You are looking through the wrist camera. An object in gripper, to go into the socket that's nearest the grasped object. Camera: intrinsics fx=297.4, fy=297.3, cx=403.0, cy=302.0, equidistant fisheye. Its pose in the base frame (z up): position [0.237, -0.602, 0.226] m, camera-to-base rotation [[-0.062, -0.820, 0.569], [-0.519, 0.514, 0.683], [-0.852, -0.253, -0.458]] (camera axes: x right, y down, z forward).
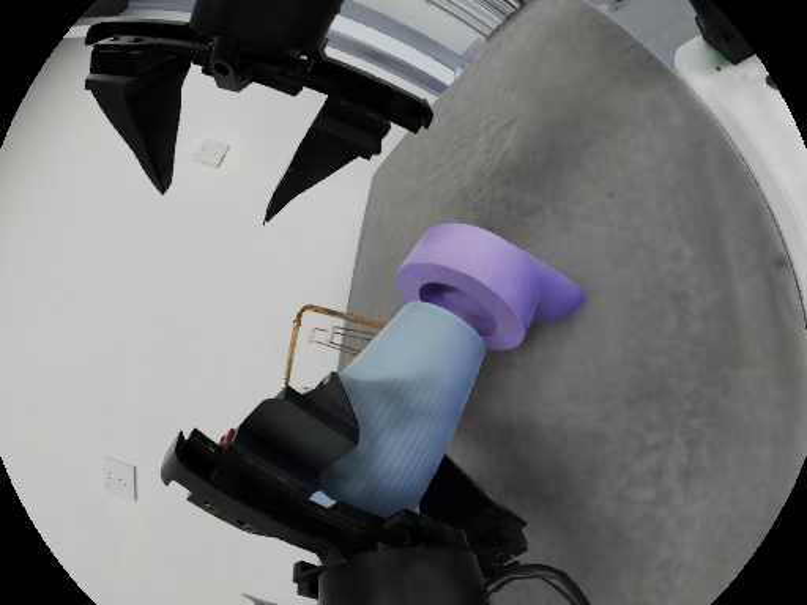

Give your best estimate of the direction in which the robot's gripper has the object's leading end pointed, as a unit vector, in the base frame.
[0.80, -0.40, -0.44]
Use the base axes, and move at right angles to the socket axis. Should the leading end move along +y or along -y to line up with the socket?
+y
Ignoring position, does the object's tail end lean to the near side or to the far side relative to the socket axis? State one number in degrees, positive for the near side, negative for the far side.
2
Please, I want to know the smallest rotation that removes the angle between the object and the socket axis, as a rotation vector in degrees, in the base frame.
[-1, -2, -1]
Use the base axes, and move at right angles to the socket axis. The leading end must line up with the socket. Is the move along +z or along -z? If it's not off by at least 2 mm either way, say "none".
-z
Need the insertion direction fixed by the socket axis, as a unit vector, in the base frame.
[0.81, -0.42, -0.41]
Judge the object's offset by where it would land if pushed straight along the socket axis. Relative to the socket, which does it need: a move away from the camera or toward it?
away
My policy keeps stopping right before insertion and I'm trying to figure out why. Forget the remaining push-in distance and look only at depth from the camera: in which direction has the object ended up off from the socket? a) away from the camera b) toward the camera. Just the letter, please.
b
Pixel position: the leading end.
(444, 331)
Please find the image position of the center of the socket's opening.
(456, 311)
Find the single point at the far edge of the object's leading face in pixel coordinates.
(436, 344)
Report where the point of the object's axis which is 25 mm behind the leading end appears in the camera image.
(423, 364)
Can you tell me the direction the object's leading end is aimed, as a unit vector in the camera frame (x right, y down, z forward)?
[0.53, -0.75, 0.39]
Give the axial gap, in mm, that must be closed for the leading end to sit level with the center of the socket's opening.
25.2 mm
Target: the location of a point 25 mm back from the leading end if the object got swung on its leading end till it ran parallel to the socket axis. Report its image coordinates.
(424, 365)
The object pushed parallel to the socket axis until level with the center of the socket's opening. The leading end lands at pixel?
(462, 299)
